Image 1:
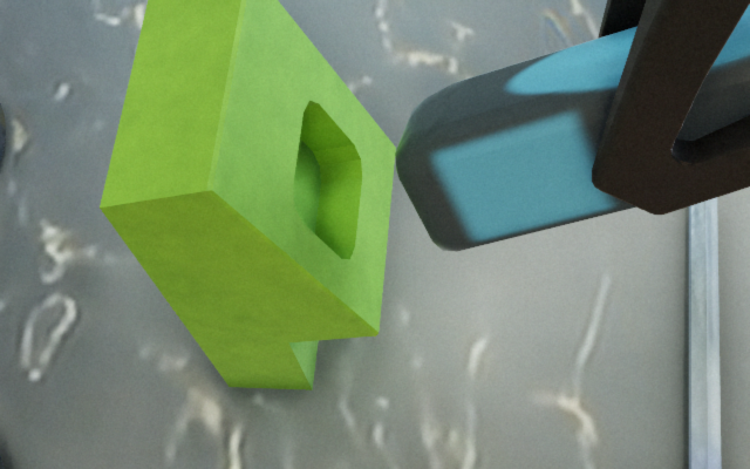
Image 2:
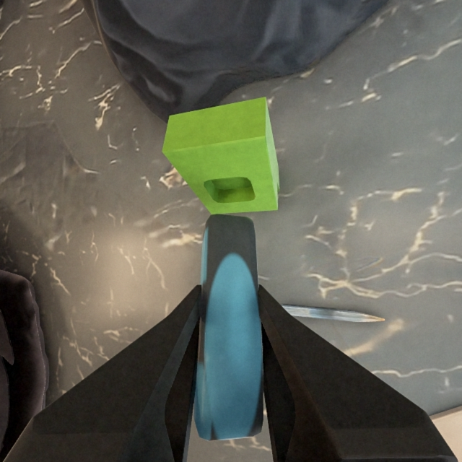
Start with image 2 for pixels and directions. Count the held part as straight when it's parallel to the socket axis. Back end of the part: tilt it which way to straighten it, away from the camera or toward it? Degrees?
Away from the camera, 6°
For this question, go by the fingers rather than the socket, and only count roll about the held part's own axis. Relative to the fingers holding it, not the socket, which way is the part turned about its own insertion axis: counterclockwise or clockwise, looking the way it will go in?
Clockwise
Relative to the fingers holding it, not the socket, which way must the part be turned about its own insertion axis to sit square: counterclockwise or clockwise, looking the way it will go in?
Counterclockwise
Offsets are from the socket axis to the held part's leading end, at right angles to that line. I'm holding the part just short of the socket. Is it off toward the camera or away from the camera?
It's off away from the camera.
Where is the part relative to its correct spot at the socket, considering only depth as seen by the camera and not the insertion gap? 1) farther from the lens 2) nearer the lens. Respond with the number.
1
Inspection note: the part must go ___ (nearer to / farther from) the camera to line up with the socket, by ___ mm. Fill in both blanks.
Nearer to, 2.4 mm
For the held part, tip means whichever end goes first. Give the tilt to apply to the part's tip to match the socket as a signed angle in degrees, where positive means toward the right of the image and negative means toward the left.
+4°
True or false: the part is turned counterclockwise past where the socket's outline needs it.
False
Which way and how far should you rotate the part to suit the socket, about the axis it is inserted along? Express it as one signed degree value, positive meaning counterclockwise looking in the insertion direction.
+27°
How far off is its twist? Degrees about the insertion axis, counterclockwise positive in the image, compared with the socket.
-27
